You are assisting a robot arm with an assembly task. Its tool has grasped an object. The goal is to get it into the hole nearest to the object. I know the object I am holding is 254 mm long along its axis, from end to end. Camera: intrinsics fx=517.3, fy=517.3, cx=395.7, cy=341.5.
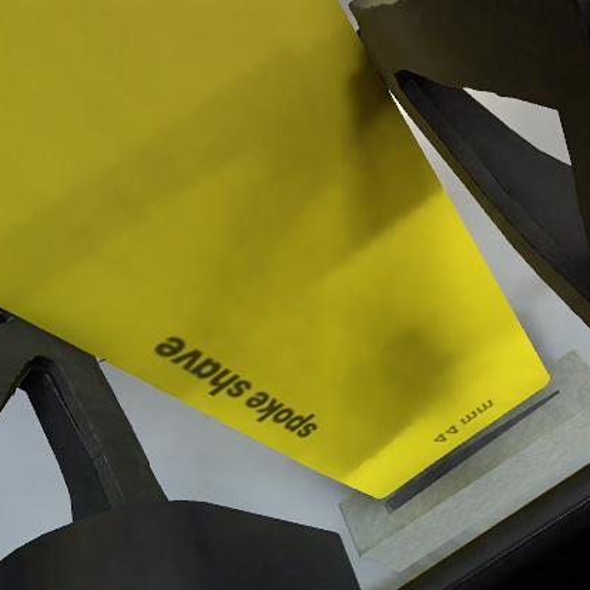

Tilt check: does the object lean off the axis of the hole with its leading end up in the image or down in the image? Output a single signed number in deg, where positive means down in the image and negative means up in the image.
+2

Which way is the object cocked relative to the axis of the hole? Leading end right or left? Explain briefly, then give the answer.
Leading end at (464, 441)
50 mm back along its center line: (400, 381)
If it were straight, that would be at (418, 383)
The difference has a component of 18.8 px left
At about 3.36 px/mm, that's 18.8 / 3.36 = 5.6 mm
Its tail end leans asin(5.6 / 50) = 6° that way, so its leading end points right
Final answer: Right

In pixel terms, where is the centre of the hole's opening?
(470, 448)

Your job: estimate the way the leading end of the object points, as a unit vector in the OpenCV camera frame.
[0.46, 0.49, 0.74]

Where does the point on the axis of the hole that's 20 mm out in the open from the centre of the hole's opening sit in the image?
(456, 429)

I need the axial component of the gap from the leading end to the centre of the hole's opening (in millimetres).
8.6 mm

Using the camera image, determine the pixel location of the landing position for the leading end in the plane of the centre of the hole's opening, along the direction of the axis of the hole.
(470, 448)
